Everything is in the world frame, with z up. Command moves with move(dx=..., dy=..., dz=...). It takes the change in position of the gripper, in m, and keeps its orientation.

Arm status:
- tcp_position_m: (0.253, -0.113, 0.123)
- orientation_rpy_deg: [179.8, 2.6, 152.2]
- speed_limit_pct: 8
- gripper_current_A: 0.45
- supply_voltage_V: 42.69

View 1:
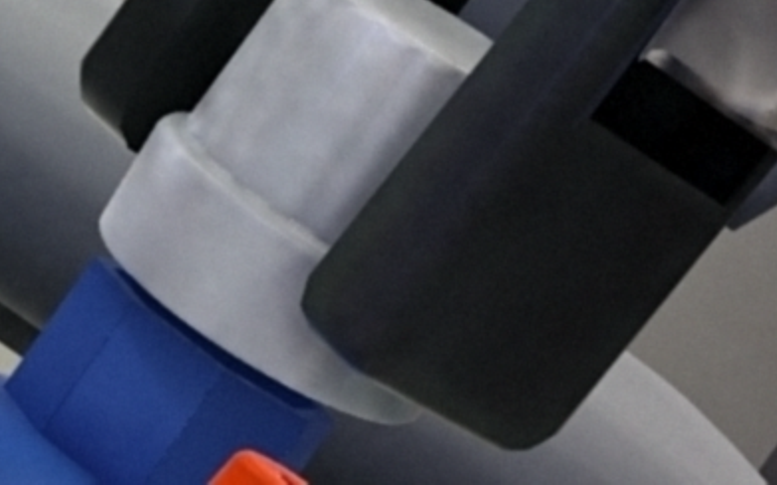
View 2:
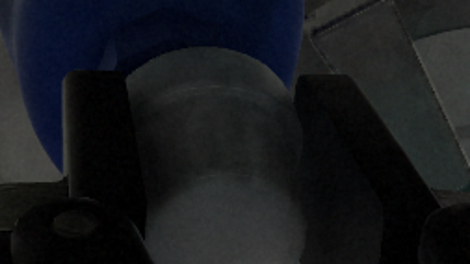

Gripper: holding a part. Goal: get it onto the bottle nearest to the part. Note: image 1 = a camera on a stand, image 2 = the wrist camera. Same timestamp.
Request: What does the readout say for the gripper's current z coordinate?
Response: 0.123 m

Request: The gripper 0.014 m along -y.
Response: move(dx=0.000, dy=-0.014, dz=0.000)
